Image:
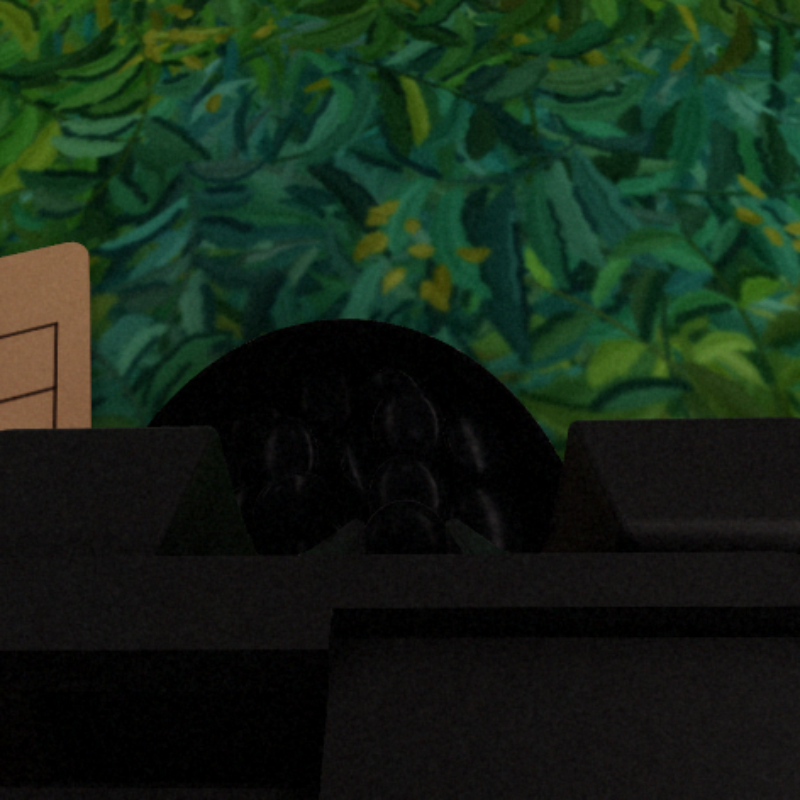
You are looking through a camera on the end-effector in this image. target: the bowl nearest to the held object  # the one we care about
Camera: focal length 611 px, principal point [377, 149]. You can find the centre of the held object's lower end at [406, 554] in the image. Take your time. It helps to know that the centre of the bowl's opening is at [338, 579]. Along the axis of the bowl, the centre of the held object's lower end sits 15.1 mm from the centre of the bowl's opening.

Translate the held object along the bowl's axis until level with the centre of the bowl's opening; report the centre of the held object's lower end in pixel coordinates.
[404, 552]
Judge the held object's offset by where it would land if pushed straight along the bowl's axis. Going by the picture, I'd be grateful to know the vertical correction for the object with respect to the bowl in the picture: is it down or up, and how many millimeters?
Down, 5.5 mm
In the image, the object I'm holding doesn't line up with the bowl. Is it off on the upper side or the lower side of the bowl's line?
upper
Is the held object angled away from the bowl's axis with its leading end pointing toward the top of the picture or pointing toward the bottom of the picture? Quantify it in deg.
Hard to tell from this view: probably between 10.0° up and 40.0° down. I'd look again from closer, or from another side.
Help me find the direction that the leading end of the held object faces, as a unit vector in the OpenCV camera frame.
[0.05, 0.50, 0.86]
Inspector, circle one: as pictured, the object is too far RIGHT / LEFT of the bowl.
Right
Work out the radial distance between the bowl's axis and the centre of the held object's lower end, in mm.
17.2 mm
